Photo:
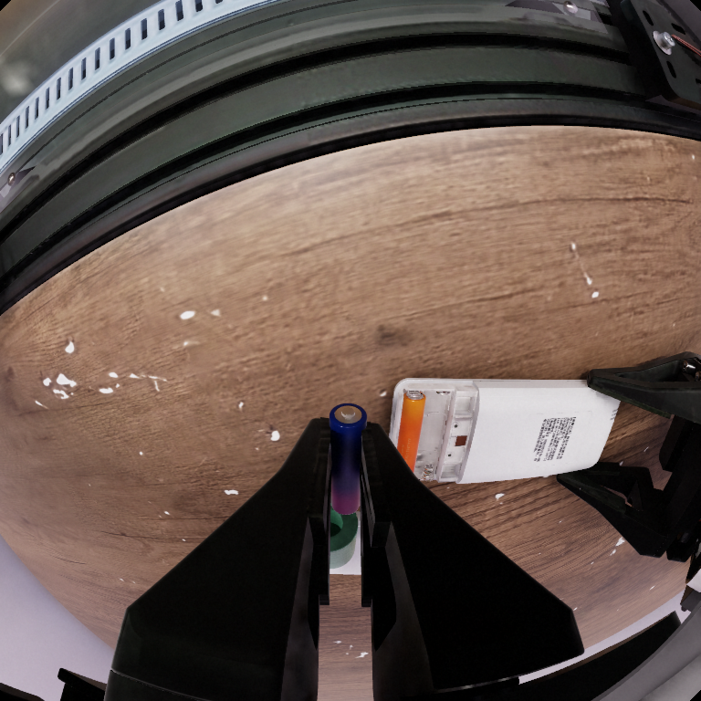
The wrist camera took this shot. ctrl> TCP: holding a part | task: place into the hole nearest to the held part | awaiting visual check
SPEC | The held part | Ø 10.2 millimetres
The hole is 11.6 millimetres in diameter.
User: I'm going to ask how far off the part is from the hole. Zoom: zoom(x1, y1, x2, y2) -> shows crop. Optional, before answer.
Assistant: zoom(280, 410, 430, 560)
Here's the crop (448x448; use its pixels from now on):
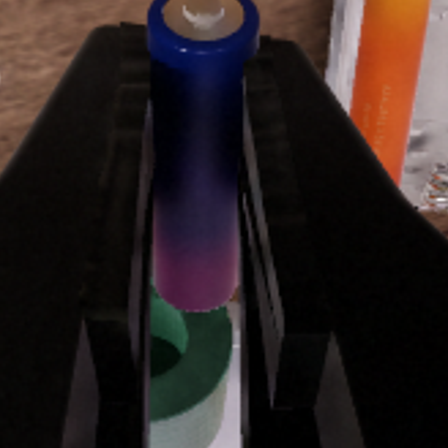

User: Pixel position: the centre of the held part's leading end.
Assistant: [195, 280]

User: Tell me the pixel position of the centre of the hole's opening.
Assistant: [140, 336]

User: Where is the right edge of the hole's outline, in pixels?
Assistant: [187, 334]

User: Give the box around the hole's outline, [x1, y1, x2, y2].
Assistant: [94, 295, 187, 379]

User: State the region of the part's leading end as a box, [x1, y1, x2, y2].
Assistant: [152, 246, 238, 315]

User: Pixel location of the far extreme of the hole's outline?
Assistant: [139, 295]

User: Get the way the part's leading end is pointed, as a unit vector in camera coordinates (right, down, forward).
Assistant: [-0.03, 0.86, 0.51]

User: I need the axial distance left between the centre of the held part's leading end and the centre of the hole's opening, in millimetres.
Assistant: 10 mm

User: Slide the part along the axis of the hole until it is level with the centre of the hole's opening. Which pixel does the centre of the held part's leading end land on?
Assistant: [194, 307]

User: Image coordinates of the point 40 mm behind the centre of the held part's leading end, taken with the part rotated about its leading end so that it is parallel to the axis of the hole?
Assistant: [199, 112]

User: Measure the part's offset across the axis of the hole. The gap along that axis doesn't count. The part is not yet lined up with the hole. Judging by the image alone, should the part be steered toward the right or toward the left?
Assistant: Toward the left

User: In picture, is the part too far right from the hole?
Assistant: Yes

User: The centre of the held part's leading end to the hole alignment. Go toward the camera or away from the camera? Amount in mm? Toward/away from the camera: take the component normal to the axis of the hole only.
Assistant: Toward, 4 mm

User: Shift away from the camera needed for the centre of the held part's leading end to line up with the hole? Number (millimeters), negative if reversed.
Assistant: -4

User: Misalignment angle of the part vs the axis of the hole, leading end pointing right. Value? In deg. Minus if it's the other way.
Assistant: -1

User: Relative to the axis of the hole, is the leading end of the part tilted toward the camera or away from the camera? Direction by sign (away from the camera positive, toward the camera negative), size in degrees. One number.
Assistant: -12

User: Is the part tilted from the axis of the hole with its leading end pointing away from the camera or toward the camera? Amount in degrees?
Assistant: Toward, 12°

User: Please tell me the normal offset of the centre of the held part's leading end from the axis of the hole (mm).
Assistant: 8 mm
